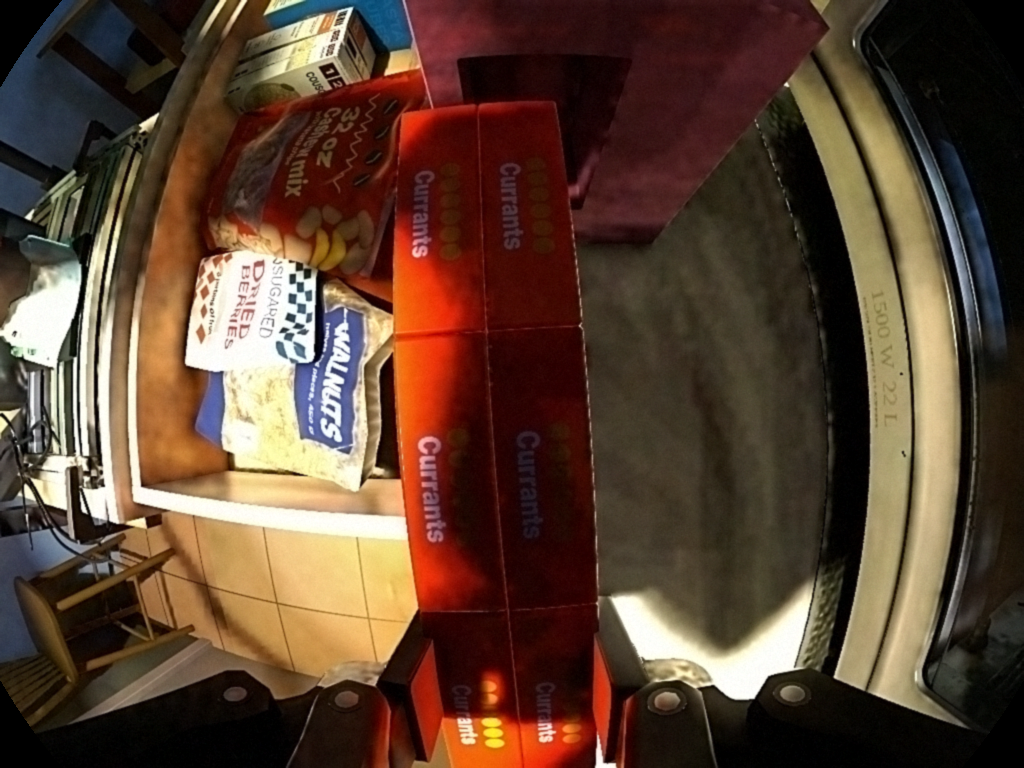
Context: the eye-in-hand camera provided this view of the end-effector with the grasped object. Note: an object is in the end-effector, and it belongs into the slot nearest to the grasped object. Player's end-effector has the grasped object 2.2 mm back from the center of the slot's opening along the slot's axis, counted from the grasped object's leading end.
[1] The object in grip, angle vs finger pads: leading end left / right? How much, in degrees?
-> Left, 1°

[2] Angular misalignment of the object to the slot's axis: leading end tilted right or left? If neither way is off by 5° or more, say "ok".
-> ok

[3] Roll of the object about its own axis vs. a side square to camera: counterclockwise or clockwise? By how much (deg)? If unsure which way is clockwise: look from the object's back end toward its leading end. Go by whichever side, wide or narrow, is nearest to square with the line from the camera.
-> Counterclockwise, 2°

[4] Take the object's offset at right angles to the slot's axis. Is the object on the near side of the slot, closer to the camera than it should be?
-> No

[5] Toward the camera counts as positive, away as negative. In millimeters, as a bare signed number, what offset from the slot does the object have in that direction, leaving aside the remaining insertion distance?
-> -11.6

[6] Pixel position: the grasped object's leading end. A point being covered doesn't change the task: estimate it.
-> (487, 182)

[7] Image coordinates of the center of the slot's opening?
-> (537, 152)

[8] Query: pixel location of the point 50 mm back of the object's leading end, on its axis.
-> (496, 341)

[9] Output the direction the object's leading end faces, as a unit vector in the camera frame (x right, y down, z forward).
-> [-0.06, -1.00, 0.06]

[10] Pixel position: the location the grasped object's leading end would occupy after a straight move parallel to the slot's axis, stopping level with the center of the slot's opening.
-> (487, 176)

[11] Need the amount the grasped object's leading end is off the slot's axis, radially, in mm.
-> 19.2 mm
